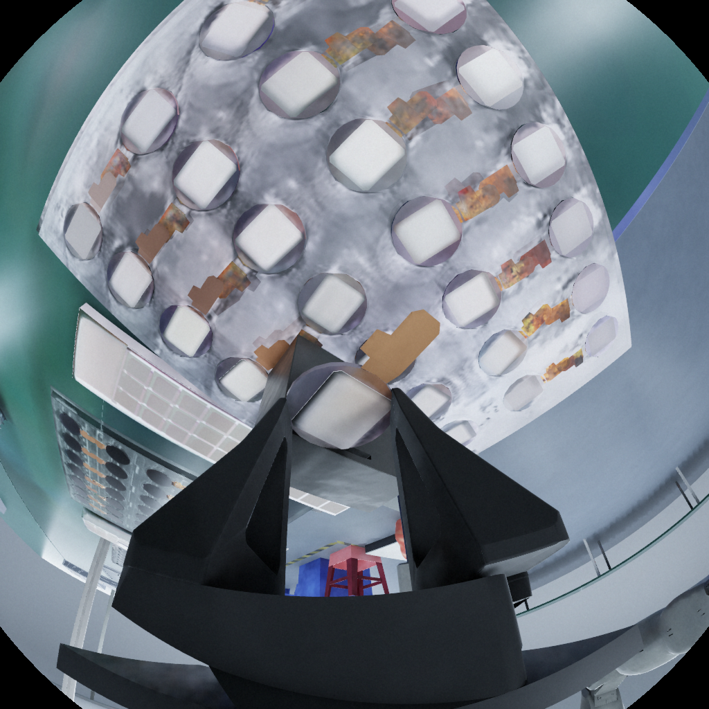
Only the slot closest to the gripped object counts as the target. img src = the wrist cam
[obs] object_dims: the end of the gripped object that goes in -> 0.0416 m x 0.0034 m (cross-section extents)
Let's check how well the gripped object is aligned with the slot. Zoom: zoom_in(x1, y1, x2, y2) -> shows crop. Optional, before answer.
zoom_in(140, 230, 550, 640)
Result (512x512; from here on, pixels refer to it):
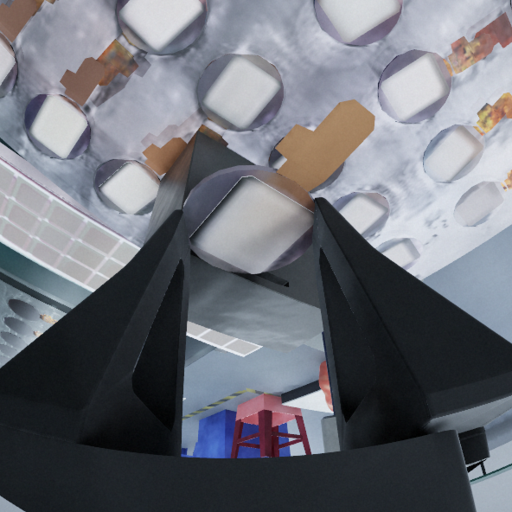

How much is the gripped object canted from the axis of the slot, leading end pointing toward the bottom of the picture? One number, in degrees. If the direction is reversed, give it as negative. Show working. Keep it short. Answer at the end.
Leading end at x=214, y=264
50 mm back along its center line: x=311, y=158
If it were straight, that would be at x=316, y=163
The difference has a component of 6.9 px toward the top of the picture
At about 3.74 px/mm, that's 6.9 / 3.74 = 1.8 mm
Its tail end leans asin(1.8 / 50) = 2° that way, so its leading end points toward the bottom of the picture
=> 2

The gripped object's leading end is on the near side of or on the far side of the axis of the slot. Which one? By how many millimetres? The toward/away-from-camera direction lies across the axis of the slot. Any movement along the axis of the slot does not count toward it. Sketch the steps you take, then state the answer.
Leading end at x=214, y=264, slot at x=246, y=266
Gap along the axis ≈ 6.7 mm
Pushed straight in, it lands at x=204, y=274
Its miss has a component of 35.5 px to the near side
Scale that way ≈ 1.8 px/mm
Offset = 35.5 / 1.8 = 19.7 mm
=> Near side, 19.7 mm

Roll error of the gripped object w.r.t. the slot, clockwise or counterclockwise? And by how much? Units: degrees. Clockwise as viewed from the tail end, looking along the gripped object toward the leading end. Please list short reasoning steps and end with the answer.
Across its leading end, its midline runs from x=195, y=255 to x=233, y=272
Matched to the slot, that would run from x=195, y=255 to x=233, y=271
So it's rolled about 2° clockwise
=> Clockwise, 2 degrees

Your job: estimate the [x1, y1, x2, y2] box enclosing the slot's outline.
[198, 241, 288, 287]

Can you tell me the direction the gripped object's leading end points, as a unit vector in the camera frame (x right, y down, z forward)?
[-0.58, 0.70, 0.41]

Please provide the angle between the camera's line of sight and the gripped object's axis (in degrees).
48 degrees
